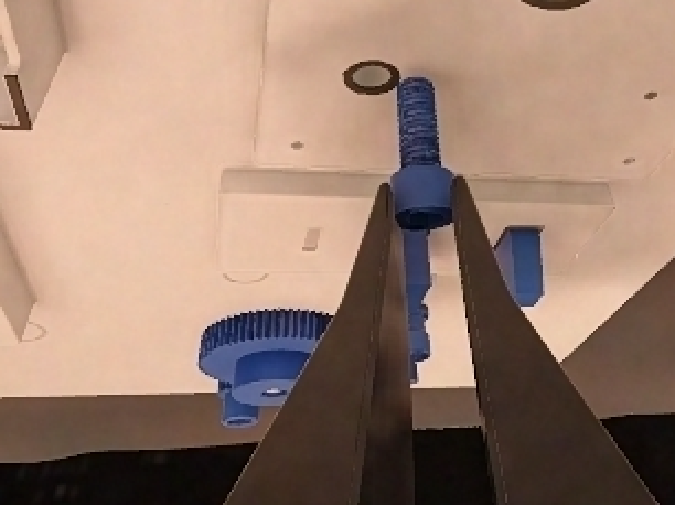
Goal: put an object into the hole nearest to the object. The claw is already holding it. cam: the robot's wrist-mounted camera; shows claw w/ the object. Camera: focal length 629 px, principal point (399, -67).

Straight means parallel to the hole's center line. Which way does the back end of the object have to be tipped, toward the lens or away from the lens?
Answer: Toward the lens
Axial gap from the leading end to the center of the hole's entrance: 0.0030 m
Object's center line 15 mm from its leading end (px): (420, 151)
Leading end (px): (415, 86)
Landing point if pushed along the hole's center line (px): (414, 75)
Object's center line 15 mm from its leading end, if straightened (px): (421, 147)
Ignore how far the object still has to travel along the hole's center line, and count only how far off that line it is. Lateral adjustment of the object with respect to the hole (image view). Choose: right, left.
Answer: Left
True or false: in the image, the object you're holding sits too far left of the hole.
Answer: False
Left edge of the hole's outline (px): (352, 79)
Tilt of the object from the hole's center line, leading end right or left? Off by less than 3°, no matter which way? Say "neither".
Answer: neither
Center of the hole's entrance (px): (371, 78)
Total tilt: 6°
